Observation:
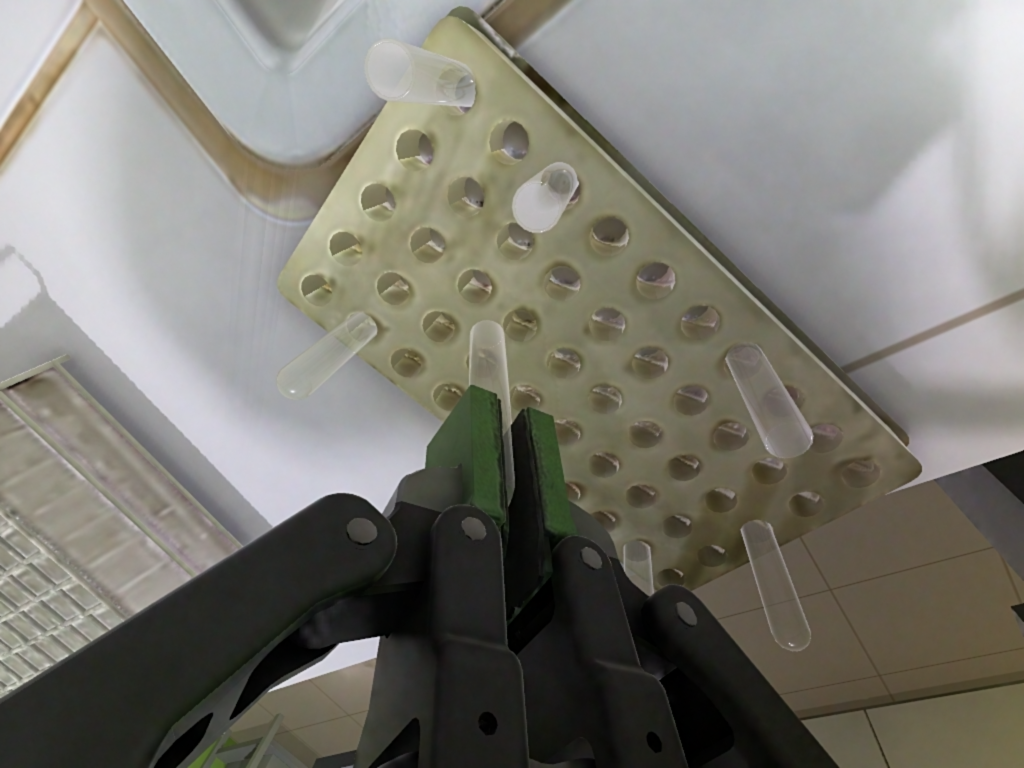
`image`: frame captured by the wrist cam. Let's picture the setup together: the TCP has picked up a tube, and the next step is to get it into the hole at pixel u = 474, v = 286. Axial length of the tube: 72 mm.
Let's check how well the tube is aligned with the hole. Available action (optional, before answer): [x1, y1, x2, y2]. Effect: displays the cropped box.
[410, 250, 580, 420]
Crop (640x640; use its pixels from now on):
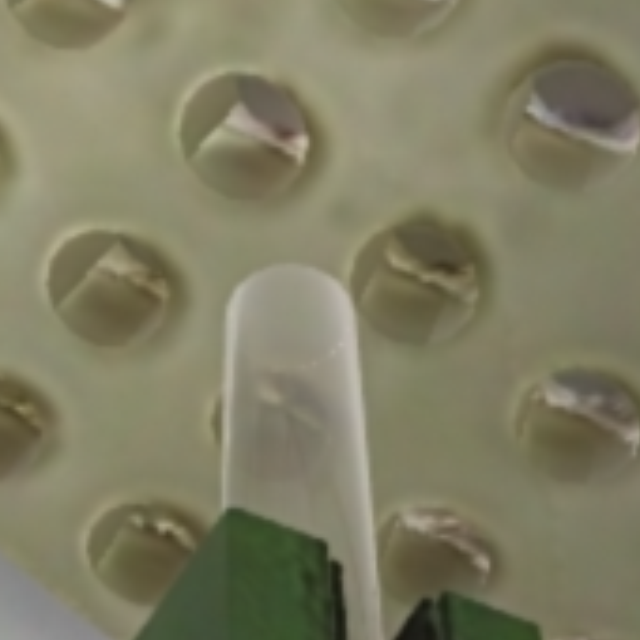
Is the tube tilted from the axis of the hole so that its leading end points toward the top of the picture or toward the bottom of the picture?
up
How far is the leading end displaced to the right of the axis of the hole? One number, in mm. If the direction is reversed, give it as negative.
+7.8
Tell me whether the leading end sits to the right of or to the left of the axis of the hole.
right
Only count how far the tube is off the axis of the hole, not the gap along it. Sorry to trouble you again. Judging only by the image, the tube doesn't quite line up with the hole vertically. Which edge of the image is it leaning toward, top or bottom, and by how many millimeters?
Bottom, 11.1 mm
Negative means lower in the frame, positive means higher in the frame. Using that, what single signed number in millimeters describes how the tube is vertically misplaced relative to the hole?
-11.1 mm
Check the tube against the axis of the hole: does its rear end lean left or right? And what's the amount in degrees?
13 degrees right
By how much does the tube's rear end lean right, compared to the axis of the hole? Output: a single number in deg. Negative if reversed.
+13
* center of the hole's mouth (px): (242, 138)
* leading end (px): (290, 317)
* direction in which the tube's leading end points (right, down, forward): [-0.06, -0.60, 0.80]
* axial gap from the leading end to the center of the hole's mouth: 15.8 mm
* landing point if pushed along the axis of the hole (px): (326, 255)
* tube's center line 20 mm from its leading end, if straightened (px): (233, 412)
